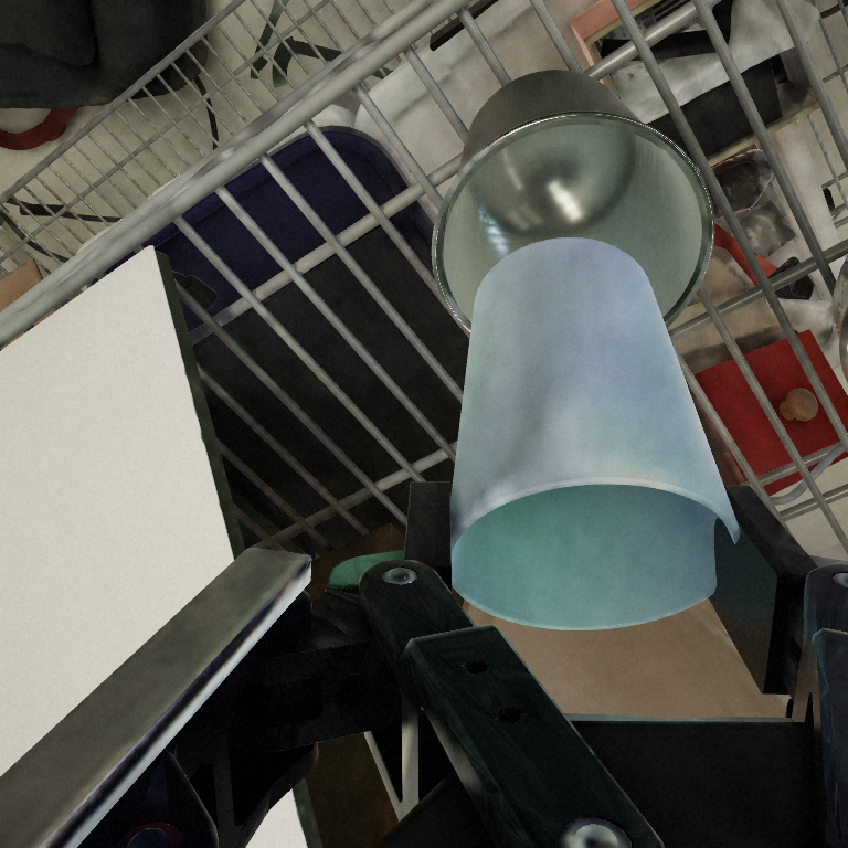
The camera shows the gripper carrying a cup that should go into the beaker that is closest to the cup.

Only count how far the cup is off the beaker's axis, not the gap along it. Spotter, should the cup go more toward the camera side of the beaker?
No

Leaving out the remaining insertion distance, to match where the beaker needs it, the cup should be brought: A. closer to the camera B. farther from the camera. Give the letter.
B

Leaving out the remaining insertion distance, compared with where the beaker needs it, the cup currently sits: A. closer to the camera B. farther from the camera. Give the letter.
A

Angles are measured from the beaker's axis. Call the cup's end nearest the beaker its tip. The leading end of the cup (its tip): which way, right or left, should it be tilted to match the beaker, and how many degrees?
Left, 3°

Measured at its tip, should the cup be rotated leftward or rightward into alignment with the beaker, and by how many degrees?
Leftward, 3°

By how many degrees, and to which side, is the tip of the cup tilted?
3° to the right

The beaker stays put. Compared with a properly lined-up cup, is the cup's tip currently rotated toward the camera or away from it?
The tip is rotated 12° toward the camera.

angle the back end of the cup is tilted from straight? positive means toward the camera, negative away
-12°

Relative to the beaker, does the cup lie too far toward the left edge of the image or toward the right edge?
It lies too far toward the left edge.
